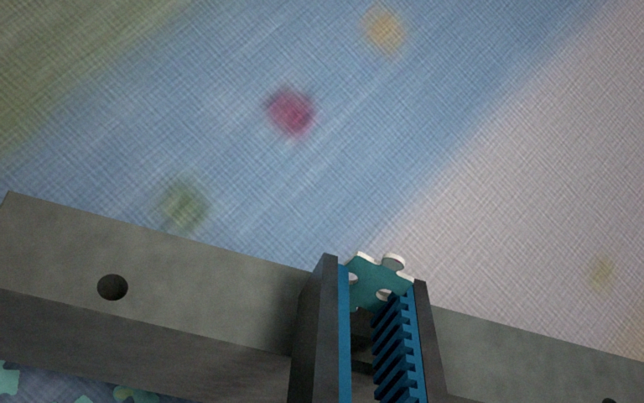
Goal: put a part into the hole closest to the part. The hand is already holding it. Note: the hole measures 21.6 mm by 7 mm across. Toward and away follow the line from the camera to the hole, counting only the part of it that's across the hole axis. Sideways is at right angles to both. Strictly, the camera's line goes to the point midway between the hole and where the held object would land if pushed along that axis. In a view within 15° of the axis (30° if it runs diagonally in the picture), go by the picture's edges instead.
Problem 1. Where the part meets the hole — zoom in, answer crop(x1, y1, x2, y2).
crop(190, 113, 480, 403)
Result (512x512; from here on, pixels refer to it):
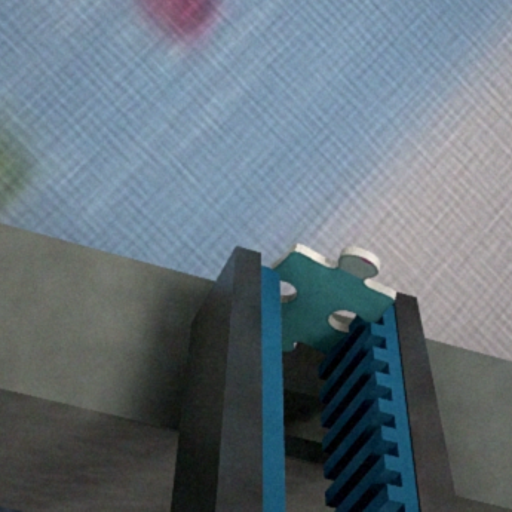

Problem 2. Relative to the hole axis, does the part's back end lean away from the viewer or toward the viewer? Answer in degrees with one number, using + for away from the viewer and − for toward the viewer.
-2

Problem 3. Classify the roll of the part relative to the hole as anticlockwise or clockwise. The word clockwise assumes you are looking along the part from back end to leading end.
Clockwise

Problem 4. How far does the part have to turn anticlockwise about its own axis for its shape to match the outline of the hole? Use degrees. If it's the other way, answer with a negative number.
12

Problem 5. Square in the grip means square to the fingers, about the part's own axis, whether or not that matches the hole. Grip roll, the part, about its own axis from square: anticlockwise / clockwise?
Clockwise

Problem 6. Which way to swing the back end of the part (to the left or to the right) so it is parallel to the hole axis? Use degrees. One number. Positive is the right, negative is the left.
-3

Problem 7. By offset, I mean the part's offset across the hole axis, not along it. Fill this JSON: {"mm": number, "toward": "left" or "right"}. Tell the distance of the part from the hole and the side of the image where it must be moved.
{"mm": 16, "toward": "right"}

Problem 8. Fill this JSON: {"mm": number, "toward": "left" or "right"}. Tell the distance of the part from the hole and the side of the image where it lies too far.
{"mm": 16, "toward": "left"}
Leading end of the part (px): [272, 343]
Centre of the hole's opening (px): [347, 426]
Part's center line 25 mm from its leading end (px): [349, 268]
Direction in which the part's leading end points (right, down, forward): [-0.36, 0.51, 0.78]
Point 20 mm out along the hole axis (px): [412, 368]

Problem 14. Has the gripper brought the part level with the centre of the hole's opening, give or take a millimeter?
No
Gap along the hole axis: 4 mm
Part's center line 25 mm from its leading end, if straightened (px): [346, 257]
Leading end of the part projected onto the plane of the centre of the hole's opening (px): [263, 354]
